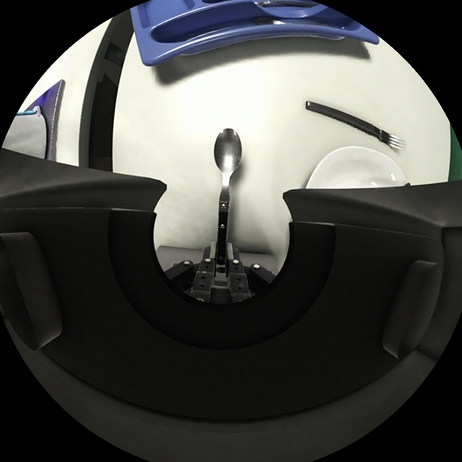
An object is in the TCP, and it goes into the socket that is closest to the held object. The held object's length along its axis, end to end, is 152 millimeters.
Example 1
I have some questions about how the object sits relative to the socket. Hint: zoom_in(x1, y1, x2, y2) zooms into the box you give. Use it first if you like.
zoom_in(180, 210, 280, 310)
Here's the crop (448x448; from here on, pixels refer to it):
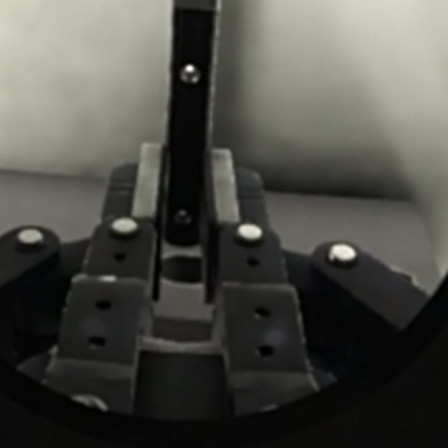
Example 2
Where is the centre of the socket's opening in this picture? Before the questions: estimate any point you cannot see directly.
(187, 269)
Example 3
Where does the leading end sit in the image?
(182, 246)
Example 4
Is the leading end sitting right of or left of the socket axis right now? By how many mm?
Left, 2 mm
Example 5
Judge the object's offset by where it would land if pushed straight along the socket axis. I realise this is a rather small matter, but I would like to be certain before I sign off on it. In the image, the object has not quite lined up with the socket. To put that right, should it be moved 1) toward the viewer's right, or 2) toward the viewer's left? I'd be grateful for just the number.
1
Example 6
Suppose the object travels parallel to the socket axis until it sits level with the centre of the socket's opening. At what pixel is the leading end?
(180, 273)
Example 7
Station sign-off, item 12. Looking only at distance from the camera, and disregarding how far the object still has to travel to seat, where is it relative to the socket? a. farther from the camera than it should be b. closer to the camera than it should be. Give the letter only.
b
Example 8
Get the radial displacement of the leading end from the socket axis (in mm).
3 mm
